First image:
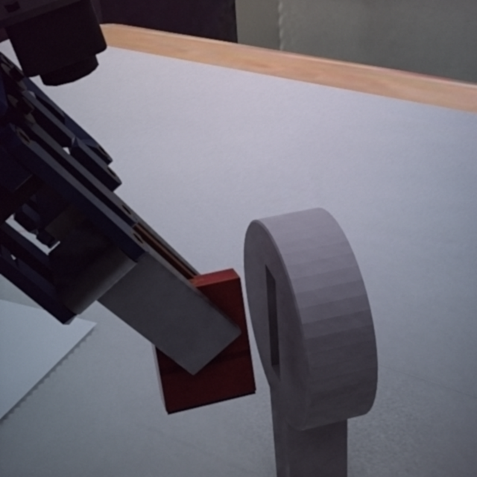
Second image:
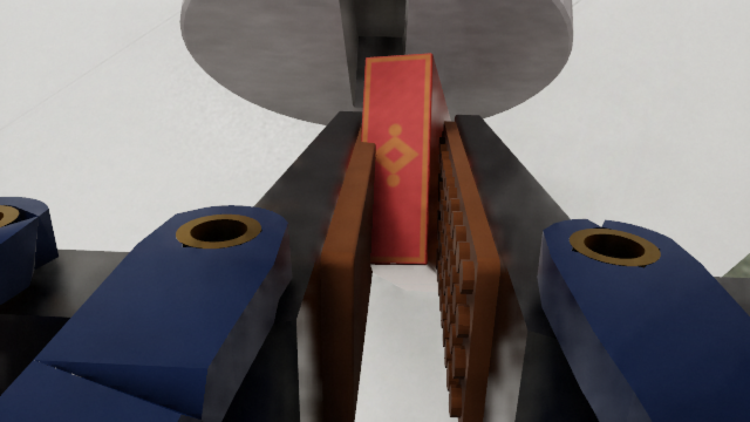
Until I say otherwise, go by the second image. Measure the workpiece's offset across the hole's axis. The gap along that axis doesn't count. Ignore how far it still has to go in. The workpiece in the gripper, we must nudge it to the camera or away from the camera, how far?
Away from the camera, 6.4 mm.
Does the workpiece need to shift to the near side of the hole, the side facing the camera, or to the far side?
far
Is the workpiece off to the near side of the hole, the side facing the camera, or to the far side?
near
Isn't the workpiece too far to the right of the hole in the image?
Yes
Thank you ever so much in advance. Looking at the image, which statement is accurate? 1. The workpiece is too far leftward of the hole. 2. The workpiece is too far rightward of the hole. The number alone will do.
2
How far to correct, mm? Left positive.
9.0 mm
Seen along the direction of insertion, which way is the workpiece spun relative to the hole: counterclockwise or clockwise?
It's spun counterclockwise.
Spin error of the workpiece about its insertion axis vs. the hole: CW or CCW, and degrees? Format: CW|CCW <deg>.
CCW 12
